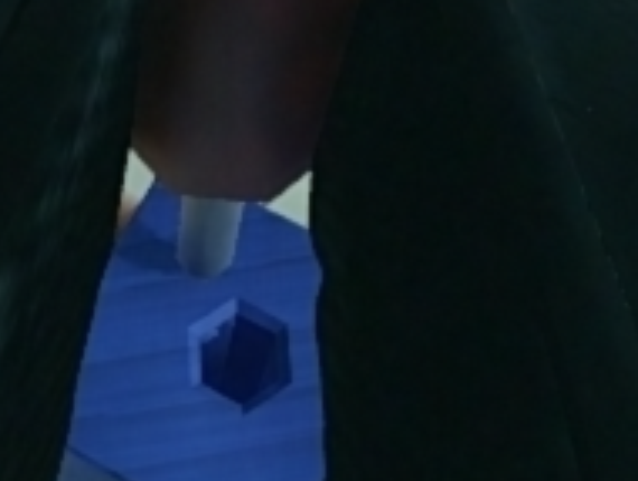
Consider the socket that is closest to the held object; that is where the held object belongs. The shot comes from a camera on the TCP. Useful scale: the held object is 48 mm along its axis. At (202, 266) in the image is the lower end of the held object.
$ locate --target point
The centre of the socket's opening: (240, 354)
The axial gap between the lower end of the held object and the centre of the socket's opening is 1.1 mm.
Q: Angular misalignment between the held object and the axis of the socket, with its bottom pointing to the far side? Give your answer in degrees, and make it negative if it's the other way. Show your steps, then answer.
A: Bottom at (202, 266)
30 mm back along its center line: (235, 48)
If it were straight, that would be at (232, 60)
The difference has a component of 12.6 px to the far side
At about 15.98 px/mm, that's 12.6 / 15.98 = 0.8 mm
Its top leans asin(0.8 / 30) = 2° that way, so its bottom points to the near side
So: -2
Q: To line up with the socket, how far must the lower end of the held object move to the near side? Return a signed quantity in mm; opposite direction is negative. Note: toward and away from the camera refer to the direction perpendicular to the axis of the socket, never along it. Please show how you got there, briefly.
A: Bottom at (202, 266), socket at (240, 354)
Gap along the axis ≈ 1.1 mm
Pushed straight in, it lands at (201, 271)
Its miss has a component of 72.8 px to the far side
Scale that way ≈ 13.76 px/mm
Offset = 72.8 / 13.76 = 5.3 mm
So: 5.3
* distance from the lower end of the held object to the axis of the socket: 6.6 mm
